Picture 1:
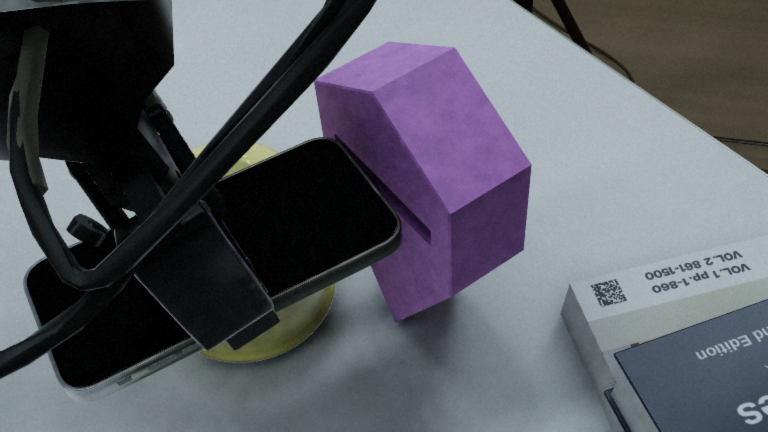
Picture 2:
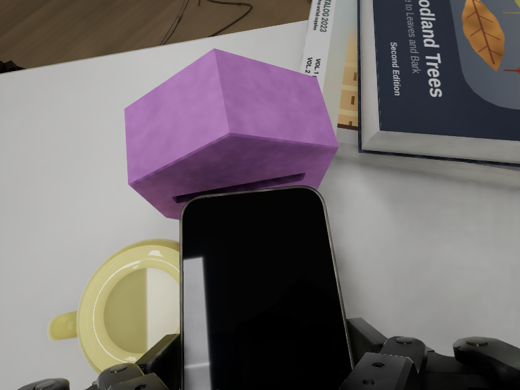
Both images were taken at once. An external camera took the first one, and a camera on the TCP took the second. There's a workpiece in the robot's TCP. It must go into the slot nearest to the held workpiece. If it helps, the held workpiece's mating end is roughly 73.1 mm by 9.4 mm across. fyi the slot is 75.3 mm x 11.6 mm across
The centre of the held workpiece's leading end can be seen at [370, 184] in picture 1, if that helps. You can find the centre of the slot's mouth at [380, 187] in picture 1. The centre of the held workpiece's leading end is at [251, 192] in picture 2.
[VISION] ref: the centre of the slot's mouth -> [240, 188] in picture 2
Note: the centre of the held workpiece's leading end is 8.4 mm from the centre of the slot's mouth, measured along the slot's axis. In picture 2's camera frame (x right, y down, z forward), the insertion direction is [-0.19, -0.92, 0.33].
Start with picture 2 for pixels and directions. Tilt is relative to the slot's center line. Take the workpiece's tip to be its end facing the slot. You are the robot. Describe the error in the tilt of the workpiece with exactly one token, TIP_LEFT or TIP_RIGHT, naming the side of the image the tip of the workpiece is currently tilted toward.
TIP_RIGHT
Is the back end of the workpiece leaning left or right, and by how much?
Left, 5.5°
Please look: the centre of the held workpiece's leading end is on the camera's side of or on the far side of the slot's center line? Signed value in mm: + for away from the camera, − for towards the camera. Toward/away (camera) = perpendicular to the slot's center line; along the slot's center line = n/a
-12.8
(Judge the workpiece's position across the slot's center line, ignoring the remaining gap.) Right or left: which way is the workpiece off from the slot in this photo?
It's off to the right.
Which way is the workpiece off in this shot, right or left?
It's off to the right.
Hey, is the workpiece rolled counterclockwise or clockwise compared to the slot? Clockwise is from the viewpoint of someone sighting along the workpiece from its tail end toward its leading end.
counterclockwise
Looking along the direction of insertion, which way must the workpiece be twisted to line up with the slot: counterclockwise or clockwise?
clockwise
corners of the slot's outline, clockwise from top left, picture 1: [334, 132], [430, 230], [431, 247], [336, 149]
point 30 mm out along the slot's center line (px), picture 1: [326, 219]
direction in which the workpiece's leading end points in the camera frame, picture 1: [0.87, -0.42, 0.28]
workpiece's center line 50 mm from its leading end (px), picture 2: [260, 292]
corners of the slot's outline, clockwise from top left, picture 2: [171, 196], [305, 172], [303, 180], [176, 203]
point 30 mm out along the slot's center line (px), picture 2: [249, 239]
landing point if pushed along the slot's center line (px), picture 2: [248, 177]
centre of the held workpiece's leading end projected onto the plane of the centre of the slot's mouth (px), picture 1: [385, 175]
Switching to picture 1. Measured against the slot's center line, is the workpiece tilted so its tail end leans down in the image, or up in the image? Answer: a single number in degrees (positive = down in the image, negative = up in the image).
-4.6
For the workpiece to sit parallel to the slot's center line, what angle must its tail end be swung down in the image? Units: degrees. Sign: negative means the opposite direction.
4.6
